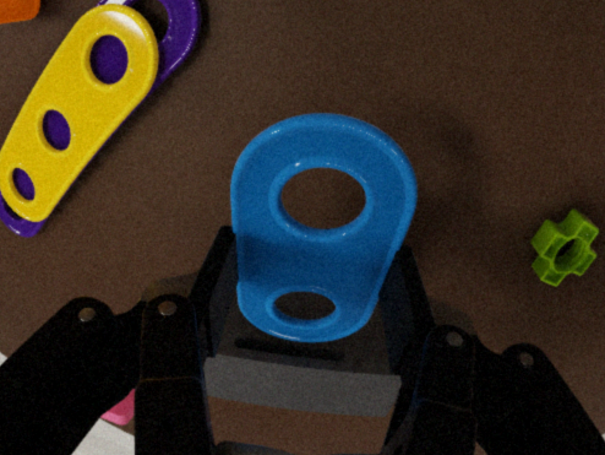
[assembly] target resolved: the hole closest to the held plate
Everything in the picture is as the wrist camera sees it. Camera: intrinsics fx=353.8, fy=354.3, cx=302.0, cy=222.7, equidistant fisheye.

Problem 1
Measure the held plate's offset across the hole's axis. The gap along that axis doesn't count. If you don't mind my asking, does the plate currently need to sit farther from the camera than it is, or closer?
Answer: closer
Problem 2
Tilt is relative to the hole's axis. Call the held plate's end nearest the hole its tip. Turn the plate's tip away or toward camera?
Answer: toward
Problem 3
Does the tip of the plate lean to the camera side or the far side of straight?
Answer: It leans to the far side, by 11°.
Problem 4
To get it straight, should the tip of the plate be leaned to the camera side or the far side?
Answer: Lean it 11° to the camera side.
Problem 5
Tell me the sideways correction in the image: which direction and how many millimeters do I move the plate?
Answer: Left, 3.4 mm
